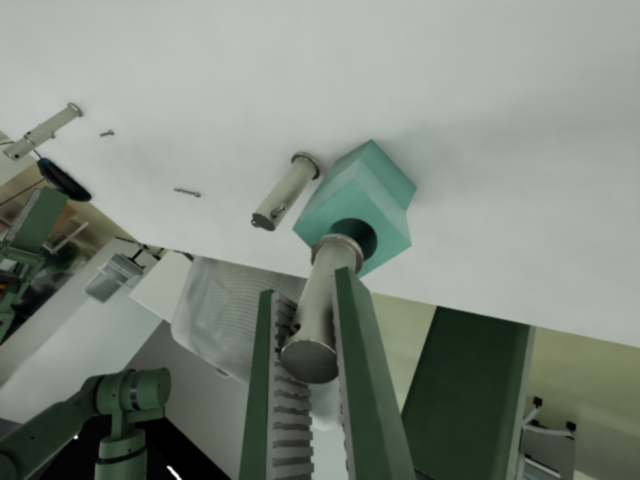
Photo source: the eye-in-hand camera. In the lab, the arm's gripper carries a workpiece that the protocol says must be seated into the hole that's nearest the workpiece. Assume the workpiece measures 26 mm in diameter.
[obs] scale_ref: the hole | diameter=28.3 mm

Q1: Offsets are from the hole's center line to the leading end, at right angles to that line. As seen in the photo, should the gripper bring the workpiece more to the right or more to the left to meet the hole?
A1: It should bring it more to the right.
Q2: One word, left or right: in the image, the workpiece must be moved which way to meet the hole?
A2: right
